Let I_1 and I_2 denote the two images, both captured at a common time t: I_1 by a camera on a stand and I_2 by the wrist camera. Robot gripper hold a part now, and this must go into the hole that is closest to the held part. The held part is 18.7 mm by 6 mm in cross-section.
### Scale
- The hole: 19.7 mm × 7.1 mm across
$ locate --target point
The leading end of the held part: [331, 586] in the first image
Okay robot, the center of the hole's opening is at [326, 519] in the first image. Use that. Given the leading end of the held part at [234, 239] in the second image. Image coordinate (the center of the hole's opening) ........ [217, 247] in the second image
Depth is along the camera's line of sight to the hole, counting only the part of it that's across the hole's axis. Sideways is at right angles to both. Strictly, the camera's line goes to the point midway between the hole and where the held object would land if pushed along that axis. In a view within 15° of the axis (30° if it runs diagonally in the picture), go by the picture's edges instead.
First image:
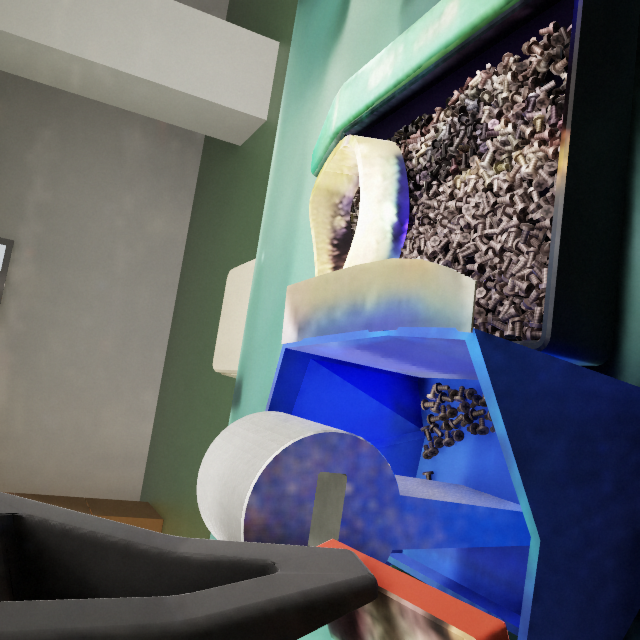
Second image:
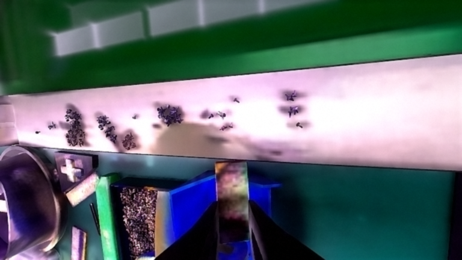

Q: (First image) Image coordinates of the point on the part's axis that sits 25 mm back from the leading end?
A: [406, 634]
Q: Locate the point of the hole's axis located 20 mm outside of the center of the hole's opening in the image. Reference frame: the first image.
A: [372, 547]
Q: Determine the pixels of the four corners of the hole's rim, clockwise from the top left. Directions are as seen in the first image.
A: [318, 471], [347, 474], [334, 566], [304, 566]
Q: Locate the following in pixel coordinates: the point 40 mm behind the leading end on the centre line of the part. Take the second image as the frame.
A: [231, 173]
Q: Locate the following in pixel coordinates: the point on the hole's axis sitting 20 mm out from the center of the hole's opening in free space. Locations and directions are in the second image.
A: [217, 217]
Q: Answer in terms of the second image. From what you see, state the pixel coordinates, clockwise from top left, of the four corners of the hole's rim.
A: [206, 240], [234, 246], [231, 255], [201, 247]
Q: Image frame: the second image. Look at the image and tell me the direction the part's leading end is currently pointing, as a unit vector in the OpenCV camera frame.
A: [0.04, 1.00, 0.04]
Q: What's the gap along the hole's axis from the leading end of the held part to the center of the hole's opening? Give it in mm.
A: 8.3 mm
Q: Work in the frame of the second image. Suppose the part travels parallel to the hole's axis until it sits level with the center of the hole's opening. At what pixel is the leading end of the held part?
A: [234, 252]
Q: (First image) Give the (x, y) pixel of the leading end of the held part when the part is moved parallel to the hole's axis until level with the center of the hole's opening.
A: [313, 572]
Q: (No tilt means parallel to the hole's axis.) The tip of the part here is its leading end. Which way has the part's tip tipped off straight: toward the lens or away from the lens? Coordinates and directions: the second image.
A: Toward the lens, by 5°.
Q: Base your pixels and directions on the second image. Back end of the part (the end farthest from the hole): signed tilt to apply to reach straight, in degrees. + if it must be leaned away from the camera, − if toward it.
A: -5°
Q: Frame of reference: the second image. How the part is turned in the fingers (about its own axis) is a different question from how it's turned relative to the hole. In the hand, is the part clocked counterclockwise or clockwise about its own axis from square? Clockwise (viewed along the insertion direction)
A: counterclockwise
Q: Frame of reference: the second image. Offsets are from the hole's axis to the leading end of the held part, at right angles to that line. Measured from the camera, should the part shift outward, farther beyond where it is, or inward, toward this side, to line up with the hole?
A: Outward
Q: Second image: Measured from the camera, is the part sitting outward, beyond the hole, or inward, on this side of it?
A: Inward
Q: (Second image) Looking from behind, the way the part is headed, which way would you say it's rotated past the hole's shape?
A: Counterclockwise.
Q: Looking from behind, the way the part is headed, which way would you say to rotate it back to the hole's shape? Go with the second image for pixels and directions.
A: Clockwise.
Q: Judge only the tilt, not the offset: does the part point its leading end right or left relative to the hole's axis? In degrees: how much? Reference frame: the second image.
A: right, 1°
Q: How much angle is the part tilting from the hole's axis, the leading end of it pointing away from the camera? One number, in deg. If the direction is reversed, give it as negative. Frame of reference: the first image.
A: -2
